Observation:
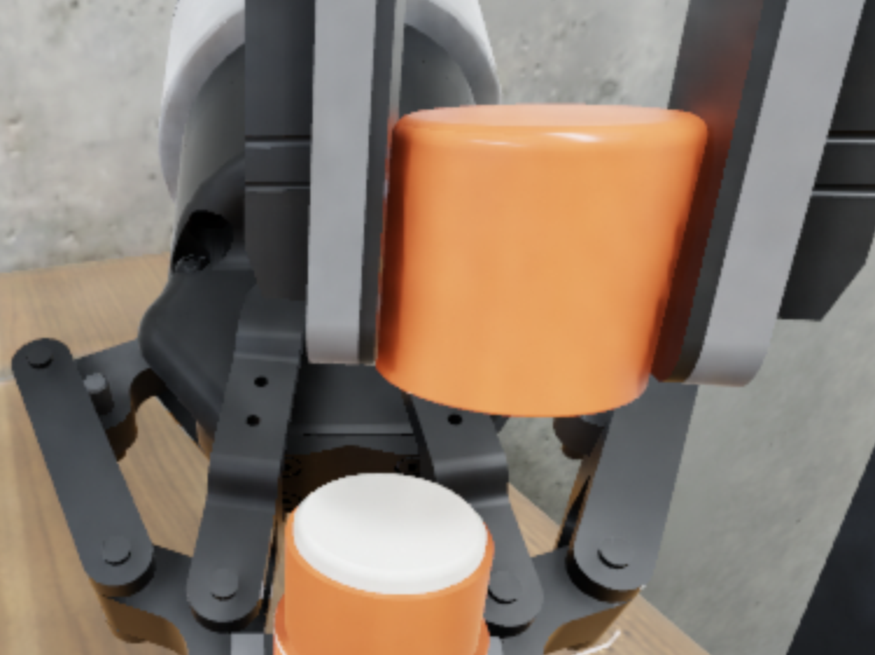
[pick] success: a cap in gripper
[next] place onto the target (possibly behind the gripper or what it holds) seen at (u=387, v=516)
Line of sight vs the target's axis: 56.4 degrees
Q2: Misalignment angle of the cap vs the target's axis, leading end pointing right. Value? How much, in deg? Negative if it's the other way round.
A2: -0.6
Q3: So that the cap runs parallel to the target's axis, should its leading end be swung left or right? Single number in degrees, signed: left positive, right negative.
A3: -0.6
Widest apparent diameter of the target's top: 193 px
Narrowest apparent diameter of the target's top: 104 px
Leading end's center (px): (504, 365)
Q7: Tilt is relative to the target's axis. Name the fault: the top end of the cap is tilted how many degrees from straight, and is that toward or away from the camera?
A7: 2.8 degrees away from the camera
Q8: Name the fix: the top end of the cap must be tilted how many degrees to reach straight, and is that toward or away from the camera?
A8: 2.8 degrees toward the camera
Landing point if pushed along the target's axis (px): (481, 517)
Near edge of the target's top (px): (376, 573)
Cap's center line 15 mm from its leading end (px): (526, 221)
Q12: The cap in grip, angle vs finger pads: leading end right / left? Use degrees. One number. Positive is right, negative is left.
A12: -0.4
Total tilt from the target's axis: 2.9 degrees
